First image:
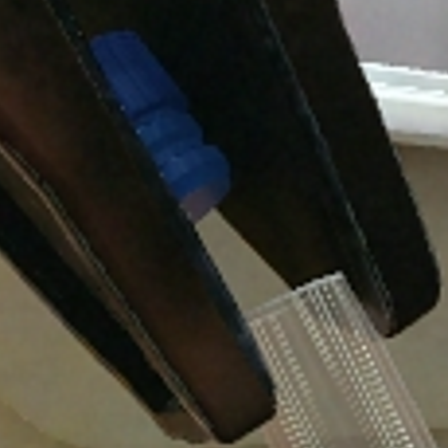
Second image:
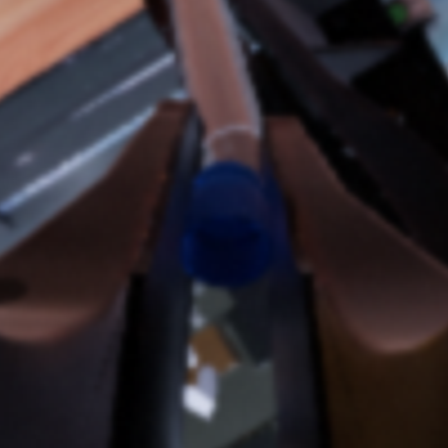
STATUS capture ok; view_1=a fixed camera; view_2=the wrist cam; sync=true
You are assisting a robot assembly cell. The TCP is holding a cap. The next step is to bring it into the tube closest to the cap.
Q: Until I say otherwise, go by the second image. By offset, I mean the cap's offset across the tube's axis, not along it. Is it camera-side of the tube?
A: Yes.
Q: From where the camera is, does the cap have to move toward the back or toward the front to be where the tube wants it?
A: back
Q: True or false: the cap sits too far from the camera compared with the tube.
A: False
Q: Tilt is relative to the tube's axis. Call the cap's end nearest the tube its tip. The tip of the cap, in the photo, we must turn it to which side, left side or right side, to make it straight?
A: left
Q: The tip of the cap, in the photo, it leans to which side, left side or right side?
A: right
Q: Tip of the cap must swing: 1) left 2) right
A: 1
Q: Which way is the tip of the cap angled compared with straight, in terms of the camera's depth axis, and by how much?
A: Away from the camera, 11°
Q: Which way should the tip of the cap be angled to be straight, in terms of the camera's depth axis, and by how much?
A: Toward the camera, 11°
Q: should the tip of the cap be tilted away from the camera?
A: no
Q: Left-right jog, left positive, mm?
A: -2.0 mm
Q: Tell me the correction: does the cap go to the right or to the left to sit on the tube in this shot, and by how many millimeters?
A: To the right, 2.0 millimeters
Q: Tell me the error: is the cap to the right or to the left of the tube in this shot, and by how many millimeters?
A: To the left, 2.0 millimeters
